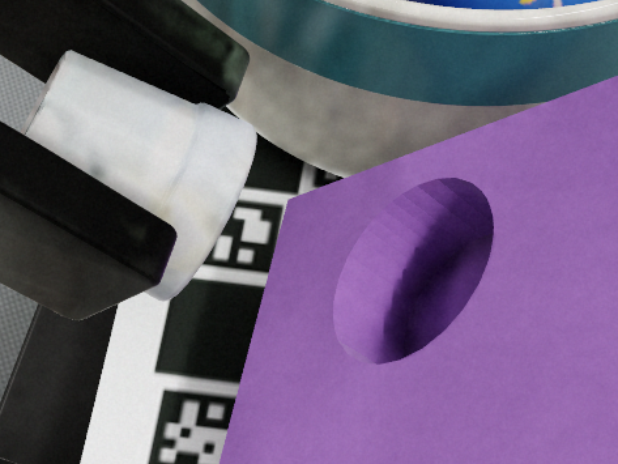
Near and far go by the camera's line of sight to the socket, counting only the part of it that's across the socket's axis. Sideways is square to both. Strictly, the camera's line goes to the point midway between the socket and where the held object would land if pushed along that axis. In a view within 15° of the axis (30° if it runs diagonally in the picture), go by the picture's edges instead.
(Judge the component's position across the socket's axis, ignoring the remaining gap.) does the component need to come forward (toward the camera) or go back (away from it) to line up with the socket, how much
forward, 12.5 mm
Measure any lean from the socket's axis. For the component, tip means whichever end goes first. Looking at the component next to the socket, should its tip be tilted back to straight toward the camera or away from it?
Its tip should be tilted back away from the camera.
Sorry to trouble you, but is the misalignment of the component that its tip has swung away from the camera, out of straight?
No
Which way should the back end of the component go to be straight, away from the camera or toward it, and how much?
Toward the camera, 15 degrees.
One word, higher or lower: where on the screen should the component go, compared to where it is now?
higher
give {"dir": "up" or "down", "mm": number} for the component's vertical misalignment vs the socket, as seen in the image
{"dir": "down", "mm": 8.5}
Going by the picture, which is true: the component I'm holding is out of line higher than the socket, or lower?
lower
